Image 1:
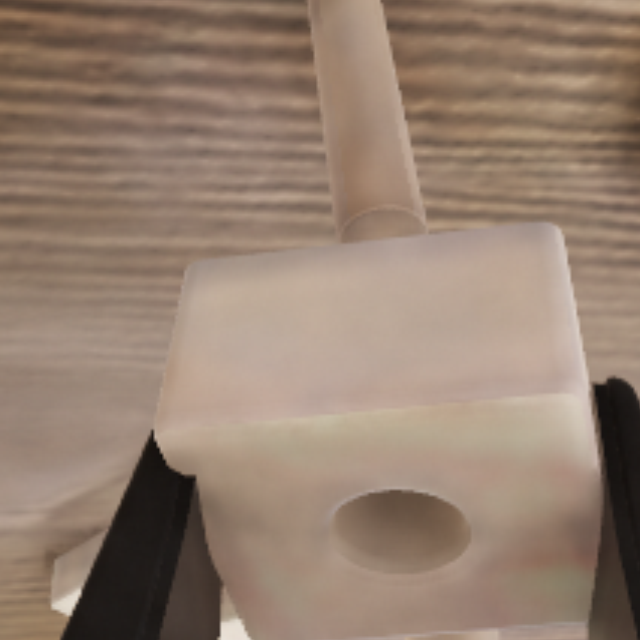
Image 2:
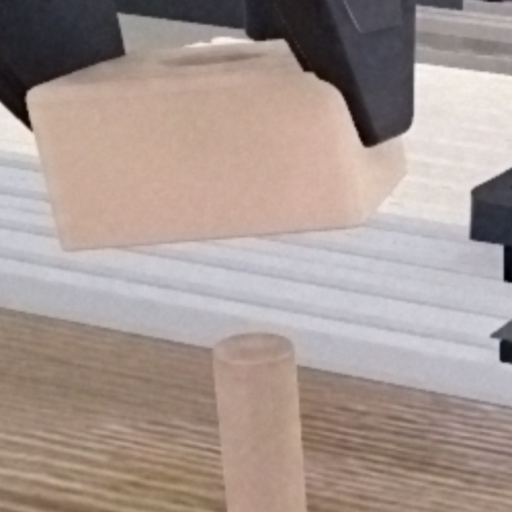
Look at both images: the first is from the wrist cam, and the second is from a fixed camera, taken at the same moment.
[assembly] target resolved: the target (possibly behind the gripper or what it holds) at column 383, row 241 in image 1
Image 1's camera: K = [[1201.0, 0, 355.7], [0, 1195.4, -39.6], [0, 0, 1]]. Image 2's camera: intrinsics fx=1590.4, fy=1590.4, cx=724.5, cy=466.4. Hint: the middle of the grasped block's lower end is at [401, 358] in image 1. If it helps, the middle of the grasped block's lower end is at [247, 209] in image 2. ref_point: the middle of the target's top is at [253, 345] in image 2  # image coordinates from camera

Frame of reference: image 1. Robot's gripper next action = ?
Swing the grasped block's back end 7.9° right and 3.7° to the far side, pivoting on its leading end. Move the grasped block 2.1 mm to the far side. Then slide it straight on.
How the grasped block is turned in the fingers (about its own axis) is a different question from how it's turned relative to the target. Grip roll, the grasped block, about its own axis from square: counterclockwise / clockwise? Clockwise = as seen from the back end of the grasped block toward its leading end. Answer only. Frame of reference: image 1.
counterclockwise
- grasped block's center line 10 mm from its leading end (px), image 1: [400, 465]
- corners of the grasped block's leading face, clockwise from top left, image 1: [181, 260], [562, 213], [599, 447], [268, 479]
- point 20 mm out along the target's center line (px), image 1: [415, 428]
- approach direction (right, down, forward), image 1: [-0.11, -0.57, 0.81]
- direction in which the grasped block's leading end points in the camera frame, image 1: [0.04, -0.54, 0.84]
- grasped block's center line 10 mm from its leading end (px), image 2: [229, 114]
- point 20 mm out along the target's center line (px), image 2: [239, 165]
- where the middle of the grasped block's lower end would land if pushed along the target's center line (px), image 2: [258, 338]
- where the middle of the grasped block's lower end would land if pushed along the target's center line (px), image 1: [379, 226]
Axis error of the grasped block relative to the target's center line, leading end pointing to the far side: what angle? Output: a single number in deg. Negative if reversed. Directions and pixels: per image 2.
-6.2
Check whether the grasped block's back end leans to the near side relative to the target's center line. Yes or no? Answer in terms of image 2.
no
